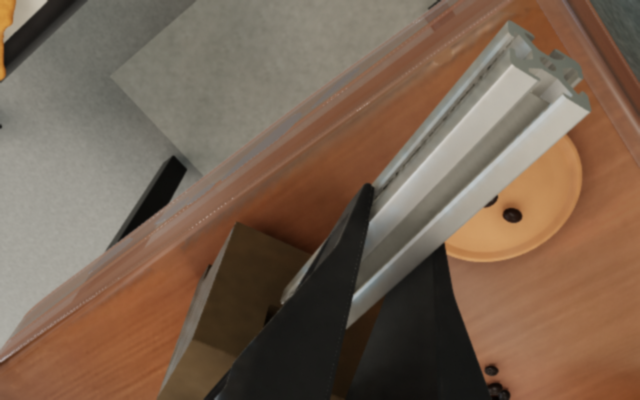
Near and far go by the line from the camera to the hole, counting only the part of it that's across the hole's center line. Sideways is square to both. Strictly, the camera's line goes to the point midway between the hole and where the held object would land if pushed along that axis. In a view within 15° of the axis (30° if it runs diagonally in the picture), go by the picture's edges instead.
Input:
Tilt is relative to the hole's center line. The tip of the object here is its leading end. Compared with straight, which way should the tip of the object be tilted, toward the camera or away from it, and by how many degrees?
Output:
Toward the camera, 6°
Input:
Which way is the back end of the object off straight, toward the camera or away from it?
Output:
Toward the camera, by 6°.
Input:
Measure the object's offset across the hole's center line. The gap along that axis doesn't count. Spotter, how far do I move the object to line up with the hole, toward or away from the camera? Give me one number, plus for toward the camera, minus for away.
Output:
+3.1 mm
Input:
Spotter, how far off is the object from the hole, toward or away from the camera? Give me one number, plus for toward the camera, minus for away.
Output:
-3.1 mm
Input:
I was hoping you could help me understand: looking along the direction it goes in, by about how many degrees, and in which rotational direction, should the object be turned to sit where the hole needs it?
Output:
2° counterclockwise
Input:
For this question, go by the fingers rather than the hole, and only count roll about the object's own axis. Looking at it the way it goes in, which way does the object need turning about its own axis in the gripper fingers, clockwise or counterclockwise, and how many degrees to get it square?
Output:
3° counterclockwise
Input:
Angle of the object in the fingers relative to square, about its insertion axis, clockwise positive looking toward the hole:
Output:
+3°
